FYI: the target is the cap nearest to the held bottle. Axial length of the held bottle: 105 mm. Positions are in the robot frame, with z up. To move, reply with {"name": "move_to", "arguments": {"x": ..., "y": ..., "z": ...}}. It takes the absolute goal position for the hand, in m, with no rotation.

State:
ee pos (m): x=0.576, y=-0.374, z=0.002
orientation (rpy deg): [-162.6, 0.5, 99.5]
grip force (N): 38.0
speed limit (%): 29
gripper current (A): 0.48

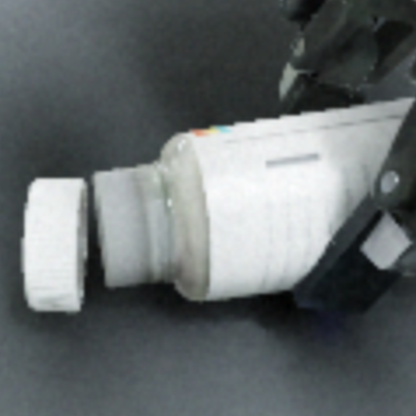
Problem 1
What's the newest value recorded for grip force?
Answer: 38.0 N
